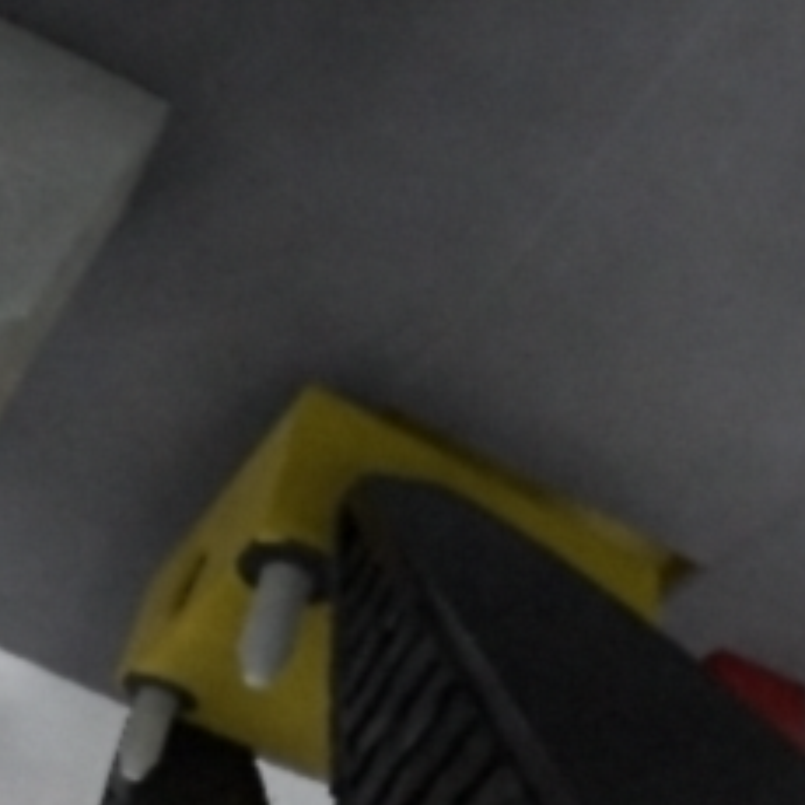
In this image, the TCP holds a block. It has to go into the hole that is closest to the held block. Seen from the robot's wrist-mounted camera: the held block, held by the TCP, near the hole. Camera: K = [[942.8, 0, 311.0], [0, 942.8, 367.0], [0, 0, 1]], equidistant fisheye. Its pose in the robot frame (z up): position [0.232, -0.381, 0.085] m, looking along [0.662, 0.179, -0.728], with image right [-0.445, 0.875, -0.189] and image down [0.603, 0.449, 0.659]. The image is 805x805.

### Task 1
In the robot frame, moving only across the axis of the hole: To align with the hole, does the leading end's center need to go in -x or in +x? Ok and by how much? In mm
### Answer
+x, 5 mm
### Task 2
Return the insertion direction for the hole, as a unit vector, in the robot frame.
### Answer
[0.00, 0.00, -1.00]
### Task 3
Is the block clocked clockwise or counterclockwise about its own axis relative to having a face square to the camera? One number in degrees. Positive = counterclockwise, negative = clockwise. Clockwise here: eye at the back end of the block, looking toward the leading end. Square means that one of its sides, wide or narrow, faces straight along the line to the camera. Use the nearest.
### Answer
-25
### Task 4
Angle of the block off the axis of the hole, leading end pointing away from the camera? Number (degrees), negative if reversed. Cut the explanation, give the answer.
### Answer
-1
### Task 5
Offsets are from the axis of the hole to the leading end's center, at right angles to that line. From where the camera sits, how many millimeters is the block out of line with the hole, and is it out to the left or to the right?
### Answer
8 mm, to the left
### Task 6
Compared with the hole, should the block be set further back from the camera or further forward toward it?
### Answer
Further back
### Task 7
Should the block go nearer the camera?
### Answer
No
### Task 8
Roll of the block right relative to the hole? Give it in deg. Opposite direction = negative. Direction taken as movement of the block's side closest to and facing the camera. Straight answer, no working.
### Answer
1
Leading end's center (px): [388, 570]
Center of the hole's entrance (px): [450, 588]
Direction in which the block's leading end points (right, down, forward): [0.21, -0.67, 0.71]
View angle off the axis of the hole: 55°
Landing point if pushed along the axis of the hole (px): [394, 537]
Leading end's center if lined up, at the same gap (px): [446, 621]
